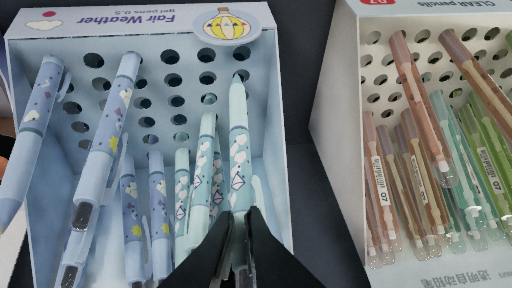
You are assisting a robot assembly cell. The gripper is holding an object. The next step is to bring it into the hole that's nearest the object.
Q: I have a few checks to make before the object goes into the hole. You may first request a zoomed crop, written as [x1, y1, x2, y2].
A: [190, 20, 290, 120]
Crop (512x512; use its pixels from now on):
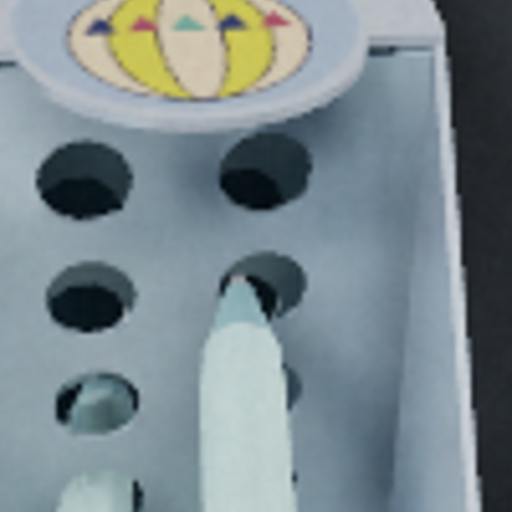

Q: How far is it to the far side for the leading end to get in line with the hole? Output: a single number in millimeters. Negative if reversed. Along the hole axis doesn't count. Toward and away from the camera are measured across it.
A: 4.3

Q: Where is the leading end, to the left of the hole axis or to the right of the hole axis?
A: left

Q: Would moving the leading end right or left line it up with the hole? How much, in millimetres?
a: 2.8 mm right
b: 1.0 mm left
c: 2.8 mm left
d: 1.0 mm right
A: a

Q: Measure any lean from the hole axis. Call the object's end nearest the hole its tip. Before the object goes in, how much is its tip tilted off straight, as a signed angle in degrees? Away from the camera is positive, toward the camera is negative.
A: -2°

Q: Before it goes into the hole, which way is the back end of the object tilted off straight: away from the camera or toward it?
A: The back end is tilted 2° away from the camera.
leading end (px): x=238, y=281
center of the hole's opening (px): x=262, y=290
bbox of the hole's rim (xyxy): [218, 251, 307, 326]
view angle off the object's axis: 39 degrees
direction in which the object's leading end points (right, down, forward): [-0.07, -0.76, 0.65]
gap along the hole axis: 2.8 mm
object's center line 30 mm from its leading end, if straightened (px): x=277, y=431
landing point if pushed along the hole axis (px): x=235, y=269
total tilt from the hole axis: 8 degrees
